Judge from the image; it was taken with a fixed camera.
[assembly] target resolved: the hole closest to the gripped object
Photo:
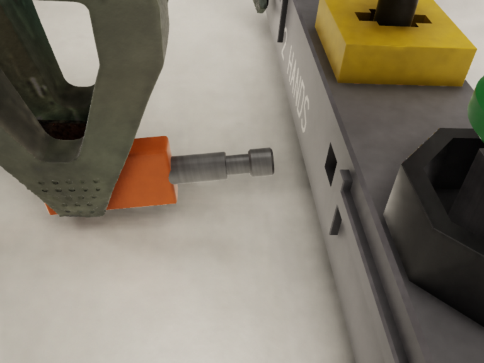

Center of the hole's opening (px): (330, 164)
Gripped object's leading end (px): (272, 161)
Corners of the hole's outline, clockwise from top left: (330, 141), (337, 162), (331, 187), (324, 166)
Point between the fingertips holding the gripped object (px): (85, 200)
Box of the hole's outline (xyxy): [324, 141, 337, 187]
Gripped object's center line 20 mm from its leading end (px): (202, 167)
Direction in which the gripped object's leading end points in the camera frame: [1.00, -0.09, 0.00]
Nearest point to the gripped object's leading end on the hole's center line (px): (272, 164)
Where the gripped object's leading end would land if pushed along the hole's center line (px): (332, 161)

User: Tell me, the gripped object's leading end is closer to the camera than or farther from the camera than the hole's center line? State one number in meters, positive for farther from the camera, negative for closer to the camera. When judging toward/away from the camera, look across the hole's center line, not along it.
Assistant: -0.0014

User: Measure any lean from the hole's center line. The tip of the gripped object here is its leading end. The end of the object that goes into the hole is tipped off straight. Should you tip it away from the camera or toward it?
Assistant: away

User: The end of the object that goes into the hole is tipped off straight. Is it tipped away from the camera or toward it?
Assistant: toward
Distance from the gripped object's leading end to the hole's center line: 0.0016 m
